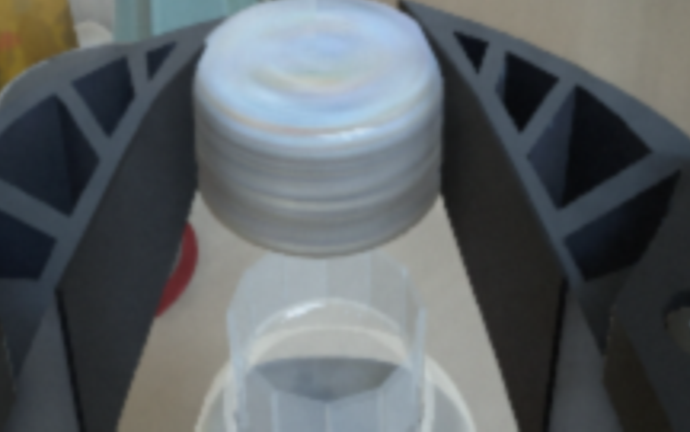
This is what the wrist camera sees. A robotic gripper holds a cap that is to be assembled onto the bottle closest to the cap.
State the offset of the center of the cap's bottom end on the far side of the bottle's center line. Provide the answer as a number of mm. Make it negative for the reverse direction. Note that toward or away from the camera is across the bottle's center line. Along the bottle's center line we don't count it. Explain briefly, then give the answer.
Lower end at (320,156), bottle at (325,310)
Gap along the axis ≈ 30.7 mm
Pushed straight on, it lands at (325,297)
Its miss has a component of 12.9 px farther from the camera
Scale that way ≈ 4.83 px/mm
Offset = 12.9 / 4.83 = 2.7 mm
Answer: +2.7
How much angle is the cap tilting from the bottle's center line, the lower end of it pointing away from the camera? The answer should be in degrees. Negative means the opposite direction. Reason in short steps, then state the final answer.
Lower end at (320,156)
20 mm back along its center line: (317,54)
If it were straight, that would be at (315,49)
The difference has a component of 4.6 px closer to the camera
At about 3.27 px/mm, that's 4.6 / 3.27 = 1.4 mm
Its upper end leans asin(1.4 / 20) = 4° that way, so its lower end points farther from the camera
Answer: +4
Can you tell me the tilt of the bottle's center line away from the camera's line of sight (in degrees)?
41°
